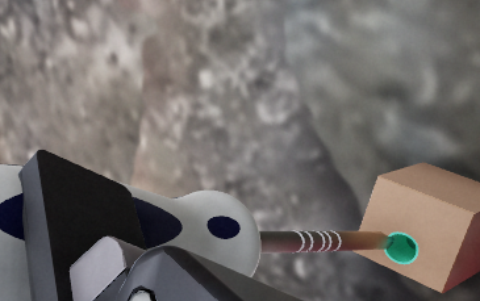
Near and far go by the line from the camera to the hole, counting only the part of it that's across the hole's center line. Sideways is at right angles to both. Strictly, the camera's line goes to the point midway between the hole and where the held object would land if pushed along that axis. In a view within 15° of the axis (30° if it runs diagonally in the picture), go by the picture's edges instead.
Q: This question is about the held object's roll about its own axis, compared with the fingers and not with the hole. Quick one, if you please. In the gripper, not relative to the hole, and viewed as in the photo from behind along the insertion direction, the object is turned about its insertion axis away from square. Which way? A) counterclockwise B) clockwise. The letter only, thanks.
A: A
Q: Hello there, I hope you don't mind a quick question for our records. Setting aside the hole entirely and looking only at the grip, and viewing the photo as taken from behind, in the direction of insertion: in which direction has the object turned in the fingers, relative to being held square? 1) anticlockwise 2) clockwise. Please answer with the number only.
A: 1
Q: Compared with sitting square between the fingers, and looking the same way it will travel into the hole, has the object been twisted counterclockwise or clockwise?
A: counterclockwise
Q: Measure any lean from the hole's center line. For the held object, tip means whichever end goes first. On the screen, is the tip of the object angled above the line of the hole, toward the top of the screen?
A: No
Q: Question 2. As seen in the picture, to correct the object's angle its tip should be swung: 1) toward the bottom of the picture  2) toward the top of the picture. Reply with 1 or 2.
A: 2
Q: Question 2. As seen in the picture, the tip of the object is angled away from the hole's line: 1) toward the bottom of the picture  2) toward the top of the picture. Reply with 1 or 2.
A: 1
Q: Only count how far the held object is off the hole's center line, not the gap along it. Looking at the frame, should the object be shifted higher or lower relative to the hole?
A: Lower
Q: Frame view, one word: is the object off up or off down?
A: up
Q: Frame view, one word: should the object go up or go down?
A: down
